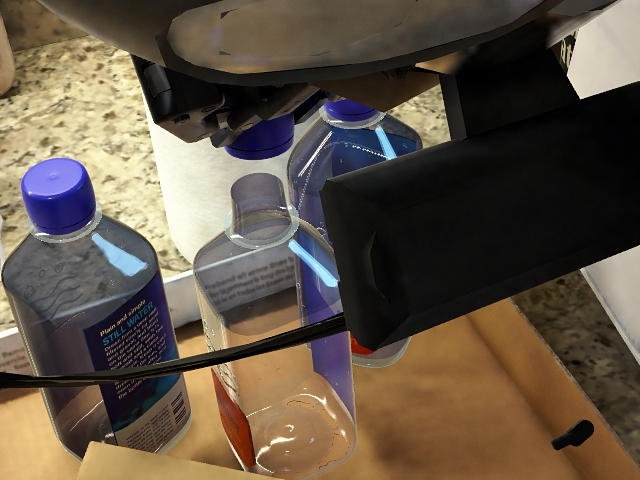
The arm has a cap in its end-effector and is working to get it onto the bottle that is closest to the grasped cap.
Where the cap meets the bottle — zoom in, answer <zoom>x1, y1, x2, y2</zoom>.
<zoom>200, 70, 360, 230</zoom>
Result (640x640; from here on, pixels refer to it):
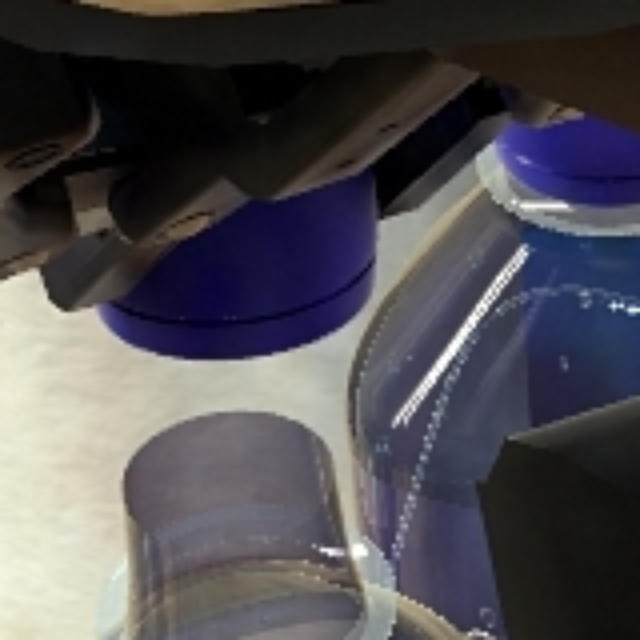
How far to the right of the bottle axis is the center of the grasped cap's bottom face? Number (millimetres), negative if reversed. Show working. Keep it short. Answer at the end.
Leading end at [236, 297], bottle at [228, 478]
Gap along the axis ≈ 24.7 mm
Pushed straight on, it lands at [259, 478]
Its miss has a component of 30.4 px to the right
Scale that way ≈ 9.38 px/mm
Offset = 30.4 / 9.38 = 3.2 mm
Answer: +3.2
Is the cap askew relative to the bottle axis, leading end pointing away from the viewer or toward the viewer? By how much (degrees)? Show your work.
If it were straight, the cap would be seen about 52° from end-on
It's seen about 63° from end-on
Its top leans 63 - 52 = 11° away from the viewer, so its leading end points toward the viewer
Answer: 11 deg toward
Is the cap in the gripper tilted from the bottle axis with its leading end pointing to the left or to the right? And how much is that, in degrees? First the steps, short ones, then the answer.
Leading end at [236, 297]
10 mm back along its center line: [226, 209]
If it were straight, that would be at [226, 219]
The difference has a component of 2.0 px to the right
At about 9.84 px/mm, that's 2.0 / 9.84 = 0.2 mm
Its top leans asin(0.2 / 10) = 1° that way, so its leading end points to the left
Answer: 1 deg left
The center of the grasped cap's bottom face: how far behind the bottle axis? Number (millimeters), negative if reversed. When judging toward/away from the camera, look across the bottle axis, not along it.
-0.7
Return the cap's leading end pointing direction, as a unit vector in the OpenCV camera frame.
[0.07, 0.85, 0.53]
